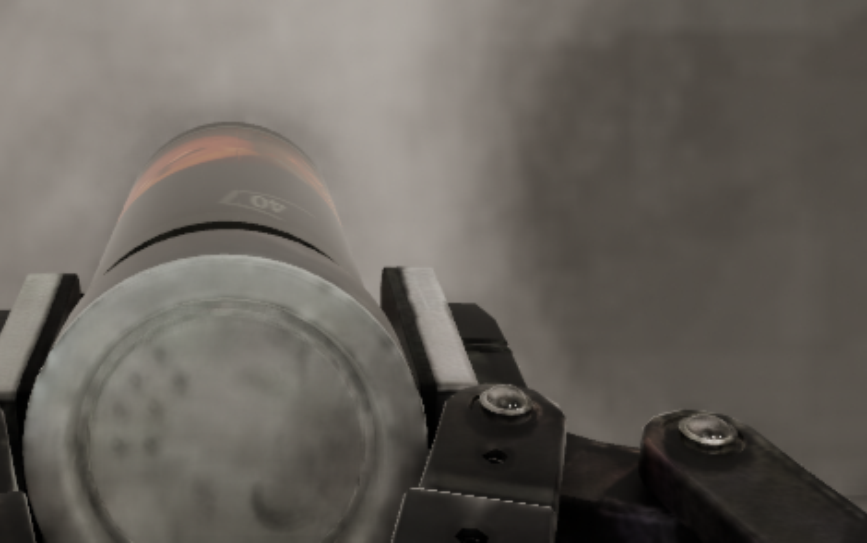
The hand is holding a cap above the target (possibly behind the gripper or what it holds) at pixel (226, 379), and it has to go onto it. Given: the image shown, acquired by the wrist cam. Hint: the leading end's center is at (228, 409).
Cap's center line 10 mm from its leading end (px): (226, 445)
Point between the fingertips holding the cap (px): (233, 328)
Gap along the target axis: 18.5 mm
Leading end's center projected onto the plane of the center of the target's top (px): (229, 352)

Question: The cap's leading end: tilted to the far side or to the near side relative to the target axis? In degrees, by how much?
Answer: Far side, 1.1°

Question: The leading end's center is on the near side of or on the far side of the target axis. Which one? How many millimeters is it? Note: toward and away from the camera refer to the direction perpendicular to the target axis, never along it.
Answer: Near side, 3.4 mm
